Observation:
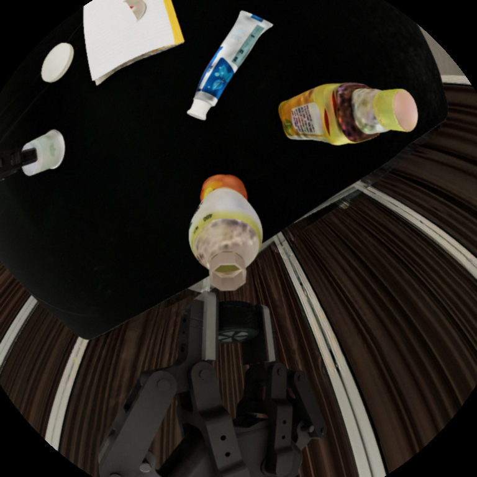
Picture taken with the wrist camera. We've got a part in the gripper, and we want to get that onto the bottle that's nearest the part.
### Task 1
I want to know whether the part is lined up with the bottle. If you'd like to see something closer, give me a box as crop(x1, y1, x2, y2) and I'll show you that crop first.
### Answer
crop(180, 250, 290, 360)
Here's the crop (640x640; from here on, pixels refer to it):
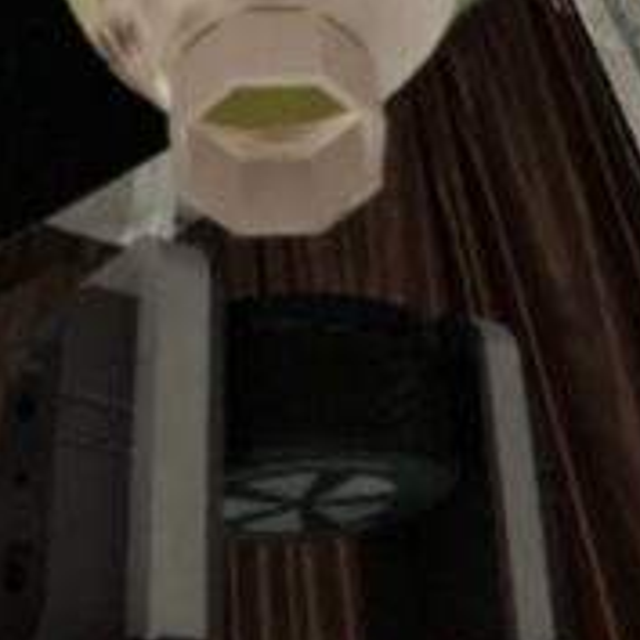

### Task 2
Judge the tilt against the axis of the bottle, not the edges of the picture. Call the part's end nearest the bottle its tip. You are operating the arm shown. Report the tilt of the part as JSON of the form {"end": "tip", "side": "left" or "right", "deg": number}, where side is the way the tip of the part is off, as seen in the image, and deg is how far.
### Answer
{"end": "tip", "side": "left", "deg": 2}

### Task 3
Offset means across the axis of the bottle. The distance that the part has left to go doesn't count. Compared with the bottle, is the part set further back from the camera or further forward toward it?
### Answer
Further back

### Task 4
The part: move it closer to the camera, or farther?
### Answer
Closer

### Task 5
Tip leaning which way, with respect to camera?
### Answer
Toward the camera.

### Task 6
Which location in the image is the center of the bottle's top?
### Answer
(277, 160)

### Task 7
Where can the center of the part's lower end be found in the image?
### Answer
(286, 362)

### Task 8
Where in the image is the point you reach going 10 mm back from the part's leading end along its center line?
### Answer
(295, 448)

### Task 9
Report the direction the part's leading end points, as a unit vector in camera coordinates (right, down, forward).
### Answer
[-0.12, -0.68, 0.73]

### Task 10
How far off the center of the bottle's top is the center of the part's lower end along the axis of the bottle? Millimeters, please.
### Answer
20.9 mm

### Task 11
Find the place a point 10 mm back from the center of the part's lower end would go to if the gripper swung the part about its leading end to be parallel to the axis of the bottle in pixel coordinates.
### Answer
(292, 439)

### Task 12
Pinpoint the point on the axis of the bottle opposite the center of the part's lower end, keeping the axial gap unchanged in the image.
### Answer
(286, 298)

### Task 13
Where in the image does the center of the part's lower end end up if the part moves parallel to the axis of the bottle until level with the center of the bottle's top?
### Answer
(277, 224)
